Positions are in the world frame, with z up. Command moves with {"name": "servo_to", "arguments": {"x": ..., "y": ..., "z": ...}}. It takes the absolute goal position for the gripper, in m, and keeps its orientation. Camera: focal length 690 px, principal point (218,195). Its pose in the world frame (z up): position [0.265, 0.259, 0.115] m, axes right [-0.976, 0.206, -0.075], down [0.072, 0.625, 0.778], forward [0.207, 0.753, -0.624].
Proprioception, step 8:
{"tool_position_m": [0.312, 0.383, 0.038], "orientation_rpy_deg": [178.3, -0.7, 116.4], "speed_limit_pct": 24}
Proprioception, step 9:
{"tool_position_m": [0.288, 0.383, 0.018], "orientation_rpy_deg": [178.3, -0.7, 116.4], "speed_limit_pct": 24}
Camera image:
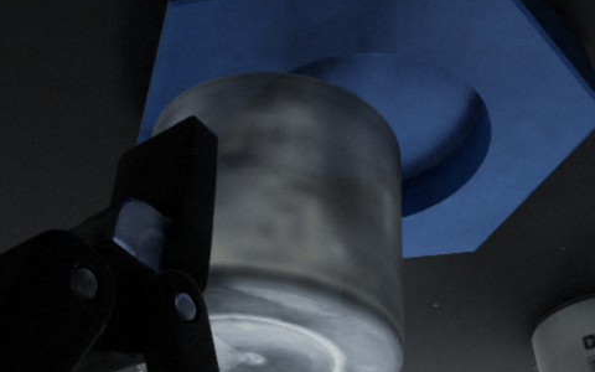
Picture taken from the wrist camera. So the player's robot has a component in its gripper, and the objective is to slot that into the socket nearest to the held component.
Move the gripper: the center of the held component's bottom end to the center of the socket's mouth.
{"name": "servo_to", "arguments": {"x": 0.268, "y": 0.388, "z": 0.012}}
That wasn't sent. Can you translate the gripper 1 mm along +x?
{"name": "servo_to", "arguments": {"x": 0.289, "y": 0.383, "z": 0.018}}
